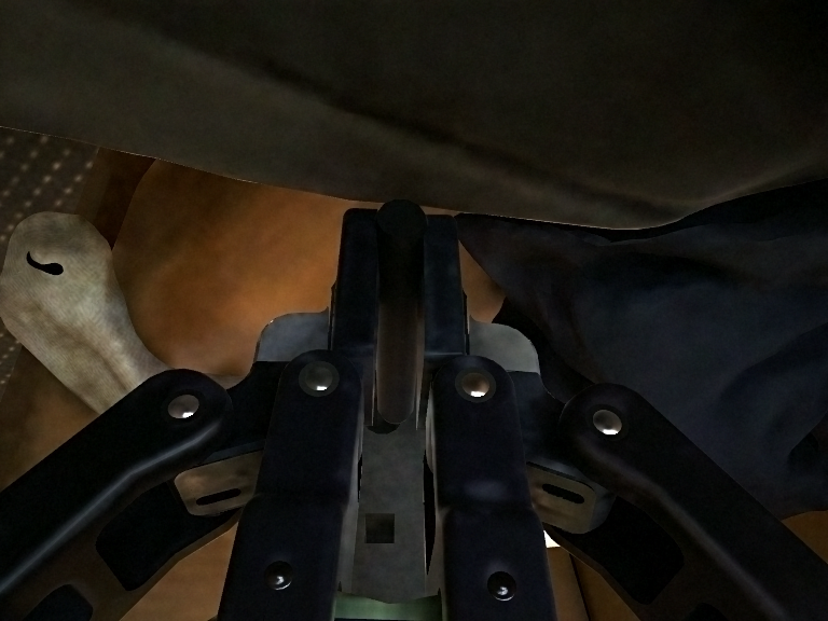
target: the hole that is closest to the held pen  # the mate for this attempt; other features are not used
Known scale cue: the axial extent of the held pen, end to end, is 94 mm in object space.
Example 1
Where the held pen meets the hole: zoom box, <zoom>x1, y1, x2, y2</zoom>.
<zoom>340, 320, 490, 470</zoom>
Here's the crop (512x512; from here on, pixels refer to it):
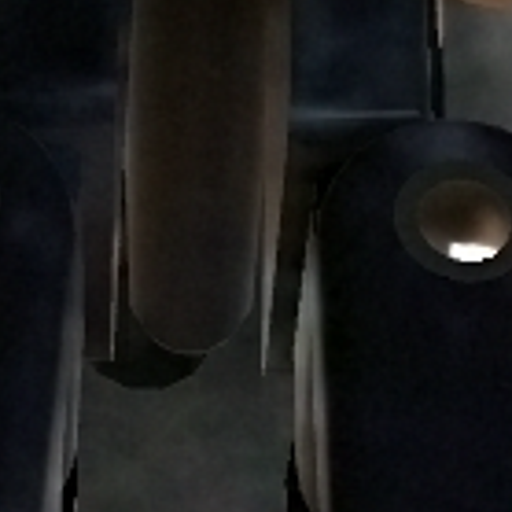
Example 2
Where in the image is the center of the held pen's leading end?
(190, 308)
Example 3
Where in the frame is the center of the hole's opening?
(146, 330)
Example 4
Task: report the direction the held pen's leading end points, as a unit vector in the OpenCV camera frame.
[-0.04, 0.51, 0.86]
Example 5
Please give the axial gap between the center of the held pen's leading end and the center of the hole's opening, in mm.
8.9
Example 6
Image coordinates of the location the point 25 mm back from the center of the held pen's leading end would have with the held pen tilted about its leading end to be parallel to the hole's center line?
(196, 156)
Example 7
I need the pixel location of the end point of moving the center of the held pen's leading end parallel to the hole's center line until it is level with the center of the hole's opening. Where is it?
(188, 356)
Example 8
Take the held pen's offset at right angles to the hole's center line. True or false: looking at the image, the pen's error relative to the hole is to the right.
True
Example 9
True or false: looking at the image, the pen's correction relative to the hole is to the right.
False
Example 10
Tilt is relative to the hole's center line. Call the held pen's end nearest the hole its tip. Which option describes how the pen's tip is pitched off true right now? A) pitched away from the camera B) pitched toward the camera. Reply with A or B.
A
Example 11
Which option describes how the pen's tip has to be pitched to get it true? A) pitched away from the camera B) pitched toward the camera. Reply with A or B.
B
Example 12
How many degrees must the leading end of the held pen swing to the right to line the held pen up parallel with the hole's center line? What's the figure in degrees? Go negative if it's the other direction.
0
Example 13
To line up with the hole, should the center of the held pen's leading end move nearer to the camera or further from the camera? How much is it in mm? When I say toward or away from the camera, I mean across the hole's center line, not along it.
2.6 mm further
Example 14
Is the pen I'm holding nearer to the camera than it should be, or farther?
It's nearer than it should be.
